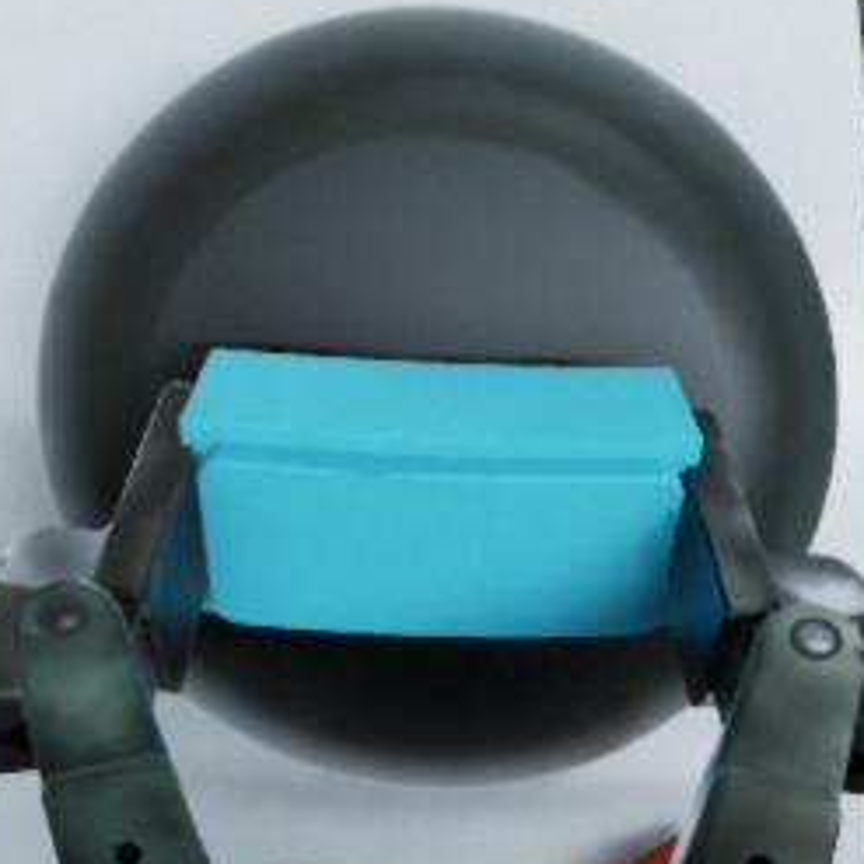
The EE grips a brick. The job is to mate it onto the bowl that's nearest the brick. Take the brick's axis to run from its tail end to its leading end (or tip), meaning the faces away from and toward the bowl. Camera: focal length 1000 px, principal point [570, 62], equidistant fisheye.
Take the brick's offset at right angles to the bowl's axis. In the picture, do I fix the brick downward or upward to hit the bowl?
Fix it upward in the picture.

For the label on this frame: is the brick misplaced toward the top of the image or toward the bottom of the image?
Bottom

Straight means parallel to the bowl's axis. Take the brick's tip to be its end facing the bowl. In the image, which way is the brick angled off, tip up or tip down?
Tip up

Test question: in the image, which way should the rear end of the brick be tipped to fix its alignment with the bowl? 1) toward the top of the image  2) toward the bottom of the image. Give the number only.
1
